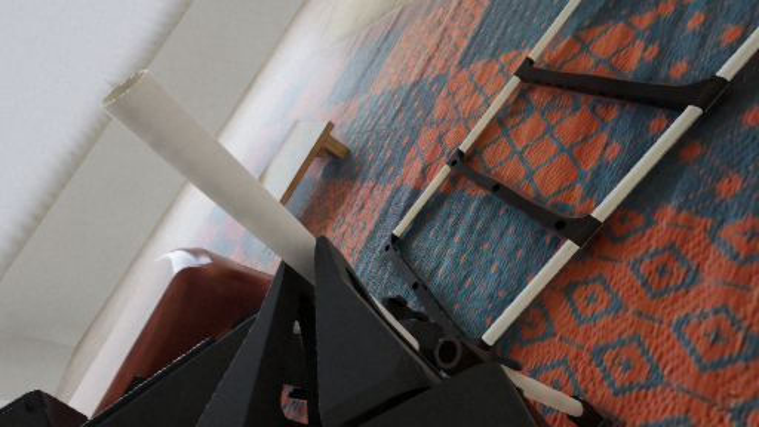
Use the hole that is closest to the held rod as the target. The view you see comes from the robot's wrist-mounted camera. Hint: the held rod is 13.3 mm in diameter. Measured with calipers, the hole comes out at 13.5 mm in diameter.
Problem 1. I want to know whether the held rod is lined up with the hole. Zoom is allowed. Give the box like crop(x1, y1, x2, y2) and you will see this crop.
crop(350, 277, 500, 427)
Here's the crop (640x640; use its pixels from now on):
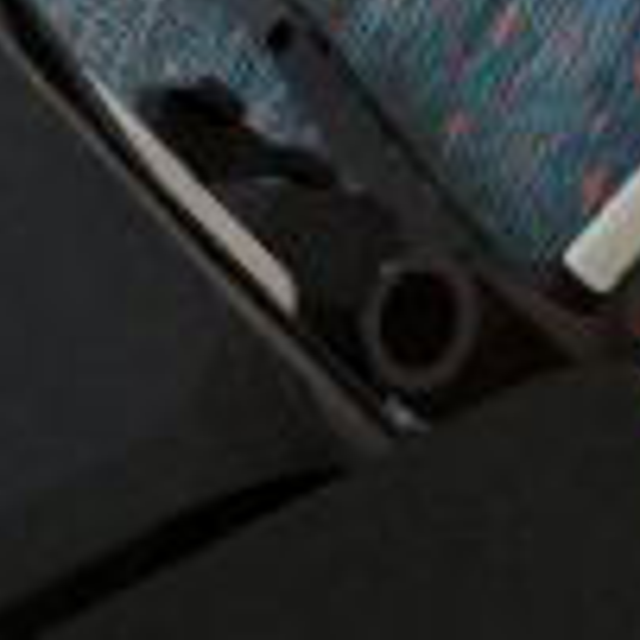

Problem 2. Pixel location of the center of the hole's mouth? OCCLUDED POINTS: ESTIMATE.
(418, 319)

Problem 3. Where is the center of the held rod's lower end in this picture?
(247, 304)

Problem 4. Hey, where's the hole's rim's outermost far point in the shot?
(382, 304)

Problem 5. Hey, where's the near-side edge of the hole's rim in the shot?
(456, 334)

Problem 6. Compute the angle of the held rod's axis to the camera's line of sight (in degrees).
28°

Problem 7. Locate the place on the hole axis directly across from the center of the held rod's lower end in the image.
(298, 265)

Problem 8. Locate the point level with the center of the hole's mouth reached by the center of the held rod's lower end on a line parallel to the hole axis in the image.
(368, 354)

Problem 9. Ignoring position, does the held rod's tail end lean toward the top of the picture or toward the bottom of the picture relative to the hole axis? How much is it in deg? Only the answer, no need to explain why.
Up, 10°

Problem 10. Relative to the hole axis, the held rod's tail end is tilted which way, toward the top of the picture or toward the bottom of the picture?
Up

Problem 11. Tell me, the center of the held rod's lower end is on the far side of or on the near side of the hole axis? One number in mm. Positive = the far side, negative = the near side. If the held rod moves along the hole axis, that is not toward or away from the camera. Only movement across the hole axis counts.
6.3

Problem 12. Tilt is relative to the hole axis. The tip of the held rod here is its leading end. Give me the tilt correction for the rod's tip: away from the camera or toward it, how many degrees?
Toward the camera, 17°
